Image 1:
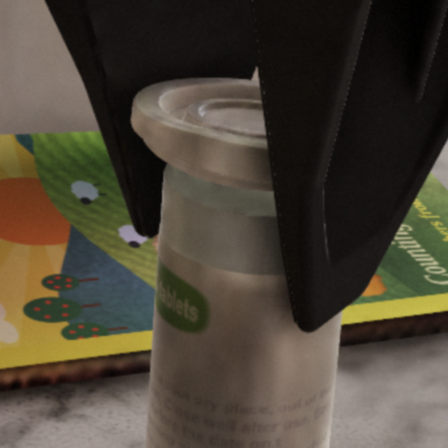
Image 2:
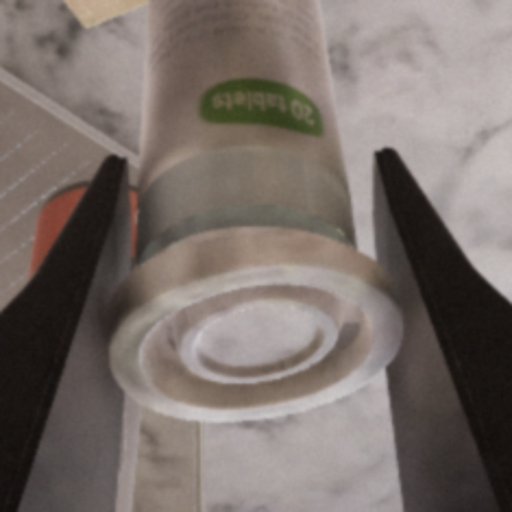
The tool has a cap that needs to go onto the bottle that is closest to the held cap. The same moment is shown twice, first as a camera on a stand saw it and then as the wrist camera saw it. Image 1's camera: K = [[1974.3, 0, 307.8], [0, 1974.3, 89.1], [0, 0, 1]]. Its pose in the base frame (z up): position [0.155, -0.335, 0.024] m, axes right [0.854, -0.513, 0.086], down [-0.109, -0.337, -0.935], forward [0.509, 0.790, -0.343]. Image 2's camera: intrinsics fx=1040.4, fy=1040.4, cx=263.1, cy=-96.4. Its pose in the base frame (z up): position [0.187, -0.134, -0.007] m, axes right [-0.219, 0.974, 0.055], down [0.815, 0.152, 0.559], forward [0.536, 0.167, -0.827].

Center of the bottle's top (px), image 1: (259, 177)
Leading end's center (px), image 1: (248, 152)
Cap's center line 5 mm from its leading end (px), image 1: (252, 120)
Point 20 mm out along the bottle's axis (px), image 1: (270, 48)
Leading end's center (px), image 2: (253, 298)
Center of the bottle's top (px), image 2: (247, 280)
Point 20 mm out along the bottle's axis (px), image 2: (255, 439)
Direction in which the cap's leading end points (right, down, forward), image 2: [-0.03, -0.60, 0.80]
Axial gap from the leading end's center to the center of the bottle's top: 4.1 mm
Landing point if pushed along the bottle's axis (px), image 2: (252, 269)
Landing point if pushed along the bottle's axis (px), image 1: (246, 178)

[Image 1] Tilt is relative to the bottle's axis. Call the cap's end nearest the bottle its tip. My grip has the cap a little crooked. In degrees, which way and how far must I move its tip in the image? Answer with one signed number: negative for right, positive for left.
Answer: -3°

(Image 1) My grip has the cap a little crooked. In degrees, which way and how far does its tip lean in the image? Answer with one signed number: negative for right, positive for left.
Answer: 3°

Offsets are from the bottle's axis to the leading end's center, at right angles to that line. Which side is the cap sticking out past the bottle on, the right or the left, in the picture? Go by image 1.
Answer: left

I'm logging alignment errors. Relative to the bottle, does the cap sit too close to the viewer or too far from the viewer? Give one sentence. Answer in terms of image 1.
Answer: It sits too close to the viewer.

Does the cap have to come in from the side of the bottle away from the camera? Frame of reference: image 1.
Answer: No

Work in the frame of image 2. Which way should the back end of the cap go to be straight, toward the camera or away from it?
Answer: Toward the camera, by 3°.

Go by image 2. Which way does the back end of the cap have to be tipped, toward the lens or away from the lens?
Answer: Toward the lens

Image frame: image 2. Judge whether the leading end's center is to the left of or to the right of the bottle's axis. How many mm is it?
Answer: Right, 0.6 mm

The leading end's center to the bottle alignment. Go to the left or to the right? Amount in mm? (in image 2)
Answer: Left, 0.6 mm
